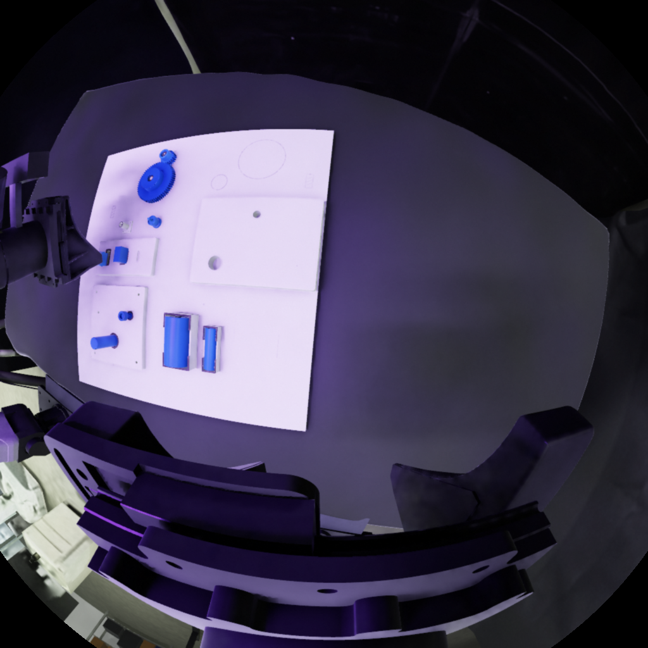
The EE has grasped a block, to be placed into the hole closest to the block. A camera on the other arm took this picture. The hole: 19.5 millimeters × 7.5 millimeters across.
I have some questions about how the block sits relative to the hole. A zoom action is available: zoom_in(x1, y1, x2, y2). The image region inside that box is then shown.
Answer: zoom_in(50, 200, 150, 300)
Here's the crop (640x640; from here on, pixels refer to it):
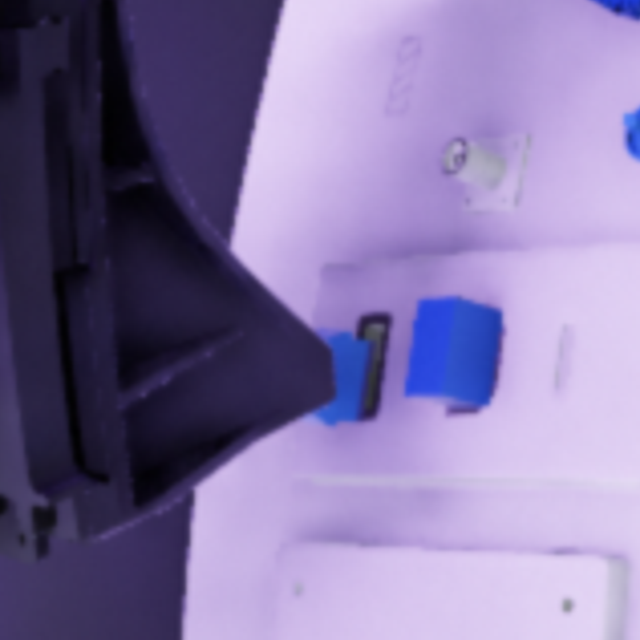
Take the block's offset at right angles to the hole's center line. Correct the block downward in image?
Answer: No
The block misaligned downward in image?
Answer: Yes
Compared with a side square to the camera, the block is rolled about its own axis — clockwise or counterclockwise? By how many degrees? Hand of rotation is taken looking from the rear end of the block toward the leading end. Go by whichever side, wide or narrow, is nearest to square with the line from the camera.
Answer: clockwise, 1°
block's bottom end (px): (360, 381)
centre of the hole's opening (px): (367, 366)
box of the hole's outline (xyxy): [351, 323, 384, 409]
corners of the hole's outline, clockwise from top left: (364, 324), (384, 323), (372, 408), (351, 409)
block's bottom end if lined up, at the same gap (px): (363, 365)
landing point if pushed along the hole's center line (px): (365, 382)
